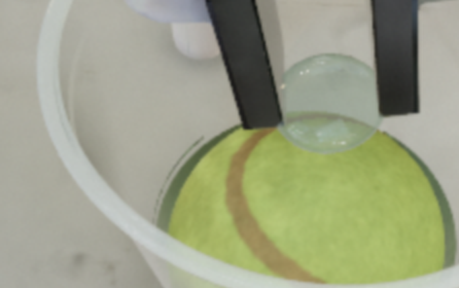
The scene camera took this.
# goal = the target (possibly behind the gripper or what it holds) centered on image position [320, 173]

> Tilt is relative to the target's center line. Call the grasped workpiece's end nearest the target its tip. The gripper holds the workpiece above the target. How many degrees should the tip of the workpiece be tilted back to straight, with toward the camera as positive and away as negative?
+3°

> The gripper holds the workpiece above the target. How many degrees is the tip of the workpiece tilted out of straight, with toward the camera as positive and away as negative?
-3°

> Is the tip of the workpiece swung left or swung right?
It's swung right.

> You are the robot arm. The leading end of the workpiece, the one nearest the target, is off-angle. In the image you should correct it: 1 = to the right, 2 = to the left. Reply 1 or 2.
2

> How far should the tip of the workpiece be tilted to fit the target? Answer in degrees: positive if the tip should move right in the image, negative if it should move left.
-10°

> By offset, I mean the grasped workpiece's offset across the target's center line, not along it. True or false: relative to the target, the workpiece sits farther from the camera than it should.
False

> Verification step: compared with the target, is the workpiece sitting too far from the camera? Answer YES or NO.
NO

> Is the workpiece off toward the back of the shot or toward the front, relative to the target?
Toward the front
